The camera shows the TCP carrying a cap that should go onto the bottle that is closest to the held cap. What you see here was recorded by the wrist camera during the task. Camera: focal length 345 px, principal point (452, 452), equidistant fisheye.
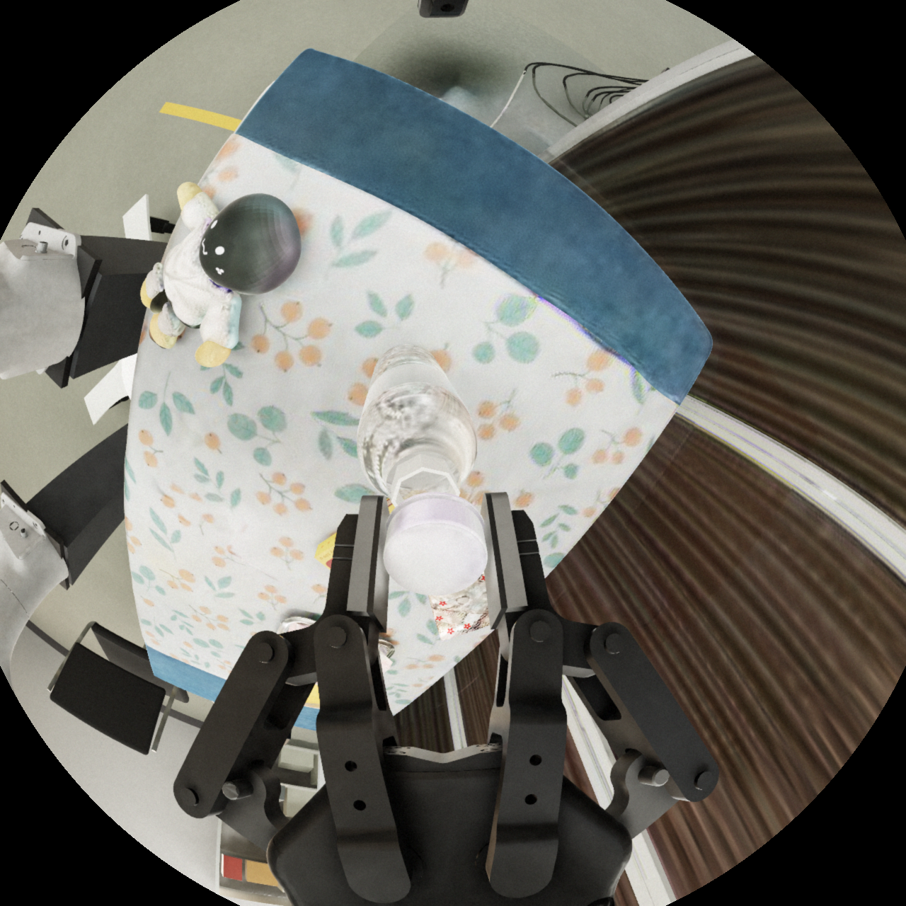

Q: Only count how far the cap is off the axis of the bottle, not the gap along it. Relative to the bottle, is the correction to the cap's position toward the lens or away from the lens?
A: Away from the lens

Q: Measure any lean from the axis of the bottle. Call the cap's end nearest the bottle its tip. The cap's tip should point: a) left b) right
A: a

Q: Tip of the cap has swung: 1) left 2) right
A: 2

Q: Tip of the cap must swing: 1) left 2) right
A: 1

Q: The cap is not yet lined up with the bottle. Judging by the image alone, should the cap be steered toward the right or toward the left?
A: Toward the left
